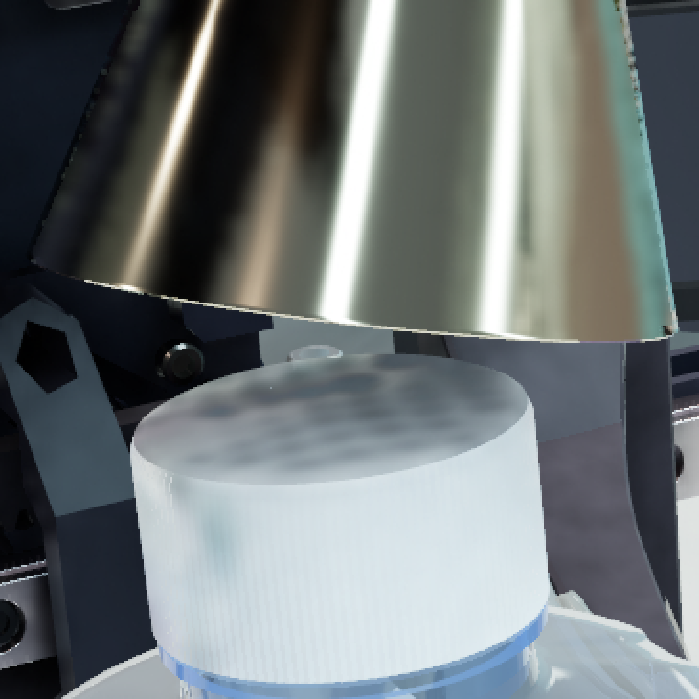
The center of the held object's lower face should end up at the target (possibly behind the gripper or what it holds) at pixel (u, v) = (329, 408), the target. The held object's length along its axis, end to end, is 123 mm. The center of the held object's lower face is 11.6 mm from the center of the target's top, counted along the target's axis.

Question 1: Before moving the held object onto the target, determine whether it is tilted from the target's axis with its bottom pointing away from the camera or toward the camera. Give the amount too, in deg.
Toward, 11 degrees
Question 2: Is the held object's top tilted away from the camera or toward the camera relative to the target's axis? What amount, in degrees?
Away, 11 degrees
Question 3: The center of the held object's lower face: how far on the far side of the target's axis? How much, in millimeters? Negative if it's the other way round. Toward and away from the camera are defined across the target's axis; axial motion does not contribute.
-6.0
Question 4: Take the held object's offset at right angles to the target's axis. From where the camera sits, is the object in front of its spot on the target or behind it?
in front
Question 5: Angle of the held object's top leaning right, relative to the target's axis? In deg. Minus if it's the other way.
12
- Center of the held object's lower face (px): (352, 291)
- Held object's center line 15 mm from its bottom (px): (373, 104)
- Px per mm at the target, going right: 12.1
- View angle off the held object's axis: 85 degrees
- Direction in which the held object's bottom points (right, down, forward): [-0.11, 0.98, 0.13]
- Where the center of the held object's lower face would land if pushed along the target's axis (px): (365, 427)
